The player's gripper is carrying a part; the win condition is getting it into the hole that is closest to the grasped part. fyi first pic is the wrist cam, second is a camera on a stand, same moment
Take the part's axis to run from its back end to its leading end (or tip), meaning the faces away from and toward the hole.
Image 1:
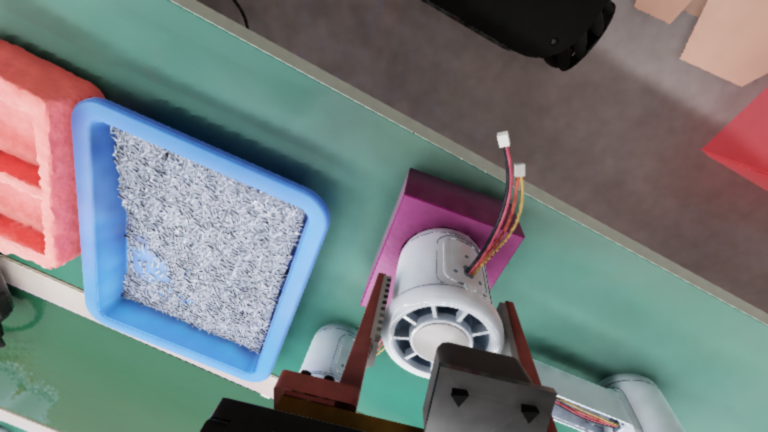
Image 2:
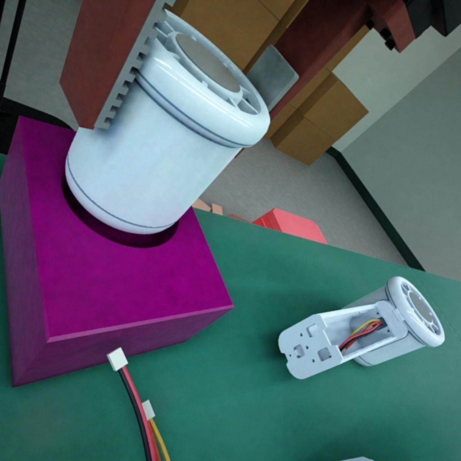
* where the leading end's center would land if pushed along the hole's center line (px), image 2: (124, 192)
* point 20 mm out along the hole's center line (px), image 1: (439, 284)
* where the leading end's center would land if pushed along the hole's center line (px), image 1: (440, 259)
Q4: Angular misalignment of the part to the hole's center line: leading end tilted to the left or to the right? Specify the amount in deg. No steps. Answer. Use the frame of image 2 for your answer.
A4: 0°
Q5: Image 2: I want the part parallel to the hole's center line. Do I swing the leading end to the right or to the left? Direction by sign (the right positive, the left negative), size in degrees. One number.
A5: 0
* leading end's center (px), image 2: (125, 190)
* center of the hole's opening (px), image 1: (439, 263)
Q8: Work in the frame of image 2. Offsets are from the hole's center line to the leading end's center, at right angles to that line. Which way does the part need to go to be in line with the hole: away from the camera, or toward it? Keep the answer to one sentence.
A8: It needs to go toward the camera.
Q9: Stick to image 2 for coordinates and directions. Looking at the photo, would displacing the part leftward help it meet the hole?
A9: No
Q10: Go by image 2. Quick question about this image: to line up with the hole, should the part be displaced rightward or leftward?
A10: It should be displaced rightward.
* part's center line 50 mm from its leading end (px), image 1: (440, 321)
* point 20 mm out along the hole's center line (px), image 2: (148, 165)
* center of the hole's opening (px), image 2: (127, 197)
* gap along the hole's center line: 1.0 mm
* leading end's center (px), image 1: (440, 260)
